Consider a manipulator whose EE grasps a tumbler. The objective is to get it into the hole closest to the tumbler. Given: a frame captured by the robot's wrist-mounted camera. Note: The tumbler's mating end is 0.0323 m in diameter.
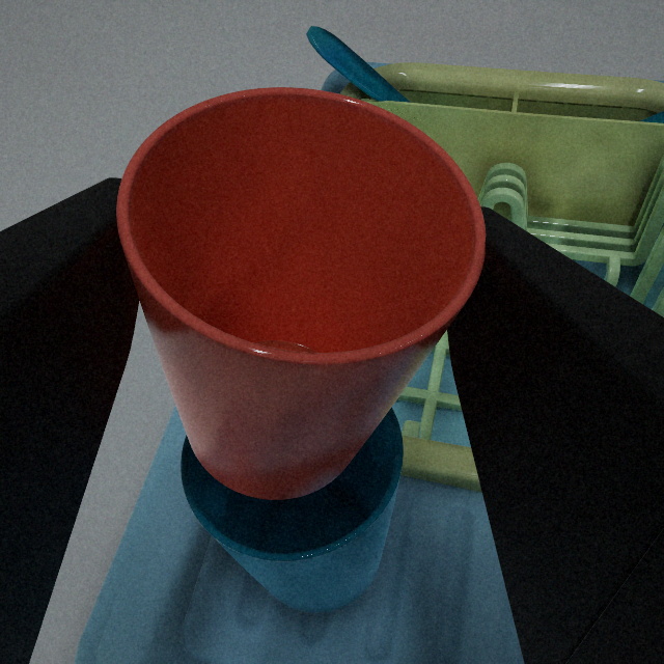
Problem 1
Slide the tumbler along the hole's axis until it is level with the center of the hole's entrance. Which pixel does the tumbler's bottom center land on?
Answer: (281, 436)
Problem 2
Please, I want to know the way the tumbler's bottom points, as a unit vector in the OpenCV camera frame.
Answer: [-0.14, 0.55, 0.82]
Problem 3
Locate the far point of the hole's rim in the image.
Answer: (266, 365)
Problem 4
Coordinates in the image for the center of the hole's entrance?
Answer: (290, 448)
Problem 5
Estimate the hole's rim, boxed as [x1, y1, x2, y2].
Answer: [188, 361, 395, 552]
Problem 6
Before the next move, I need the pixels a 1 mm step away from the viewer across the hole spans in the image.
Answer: 4.9
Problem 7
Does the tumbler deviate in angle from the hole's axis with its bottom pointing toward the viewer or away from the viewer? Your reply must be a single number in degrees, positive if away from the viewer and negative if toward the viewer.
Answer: 7
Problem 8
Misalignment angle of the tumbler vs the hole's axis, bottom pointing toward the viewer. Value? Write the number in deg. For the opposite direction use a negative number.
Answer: -7
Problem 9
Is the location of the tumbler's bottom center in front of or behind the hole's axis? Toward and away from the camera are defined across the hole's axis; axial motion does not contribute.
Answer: Behind
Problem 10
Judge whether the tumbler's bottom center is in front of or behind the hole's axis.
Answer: Behind
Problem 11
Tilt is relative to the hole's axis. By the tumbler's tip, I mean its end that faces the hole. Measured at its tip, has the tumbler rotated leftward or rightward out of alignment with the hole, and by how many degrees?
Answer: Leftward, 11°
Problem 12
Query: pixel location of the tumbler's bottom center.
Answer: (275, 416)
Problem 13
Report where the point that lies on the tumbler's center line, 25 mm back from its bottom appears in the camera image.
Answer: (286, 340)
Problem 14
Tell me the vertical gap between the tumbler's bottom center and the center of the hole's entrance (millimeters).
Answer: 7.5 mm
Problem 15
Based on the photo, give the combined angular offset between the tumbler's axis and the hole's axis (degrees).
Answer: 13°
